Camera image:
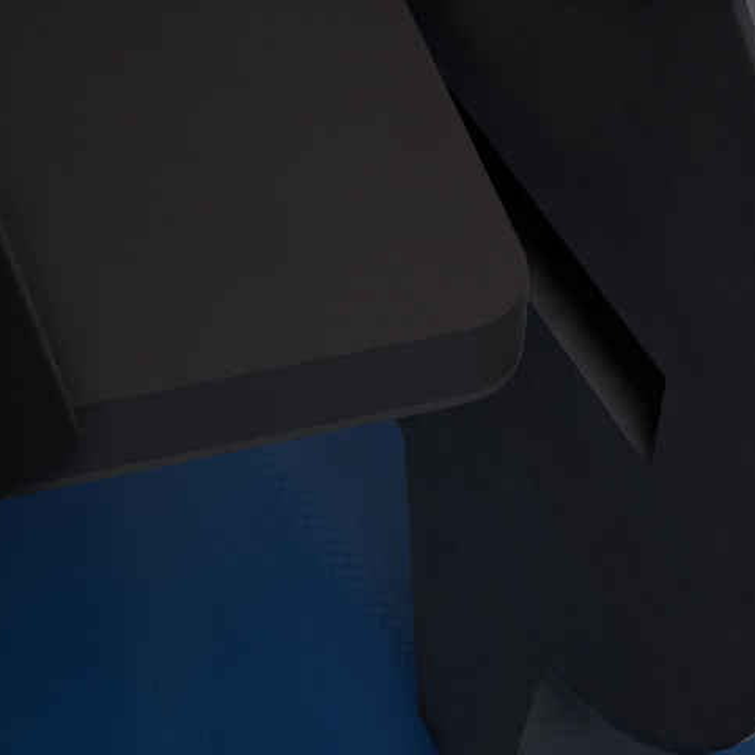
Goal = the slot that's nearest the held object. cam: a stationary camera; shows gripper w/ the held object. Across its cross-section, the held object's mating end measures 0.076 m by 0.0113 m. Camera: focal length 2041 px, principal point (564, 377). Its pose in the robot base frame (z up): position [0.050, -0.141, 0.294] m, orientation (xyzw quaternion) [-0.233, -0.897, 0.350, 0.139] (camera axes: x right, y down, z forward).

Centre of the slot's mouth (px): (497, 205)
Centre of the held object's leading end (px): (443, 122)
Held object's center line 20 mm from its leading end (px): (274, 150)
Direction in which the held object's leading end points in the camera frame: [0.94, -0.19, 0.28]
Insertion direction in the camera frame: [0.88, -0.28, 0.38]
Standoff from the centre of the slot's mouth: 8 mm
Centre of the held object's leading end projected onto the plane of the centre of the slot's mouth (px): (503, 106)
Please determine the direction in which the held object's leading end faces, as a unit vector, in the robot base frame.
[-0.98, 0.20, 0.02]
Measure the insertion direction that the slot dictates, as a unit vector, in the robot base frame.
[-1.00, 0.06, 0.00]
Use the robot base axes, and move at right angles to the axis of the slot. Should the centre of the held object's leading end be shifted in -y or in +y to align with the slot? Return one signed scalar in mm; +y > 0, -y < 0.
1
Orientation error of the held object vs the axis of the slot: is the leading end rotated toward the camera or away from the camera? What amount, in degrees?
6.8° toward
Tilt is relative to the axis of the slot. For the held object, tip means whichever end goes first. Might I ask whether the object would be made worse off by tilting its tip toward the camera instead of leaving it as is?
Yes
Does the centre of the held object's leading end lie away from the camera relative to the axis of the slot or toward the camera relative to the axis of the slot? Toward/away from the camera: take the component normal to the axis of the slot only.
Toward
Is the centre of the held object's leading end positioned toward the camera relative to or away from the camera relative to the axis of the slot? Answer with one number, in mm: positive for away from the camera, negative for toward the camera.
-10
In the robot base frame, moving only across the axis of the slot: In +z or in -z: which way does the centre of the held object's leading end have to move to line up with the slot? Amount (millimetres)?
15 mm -z
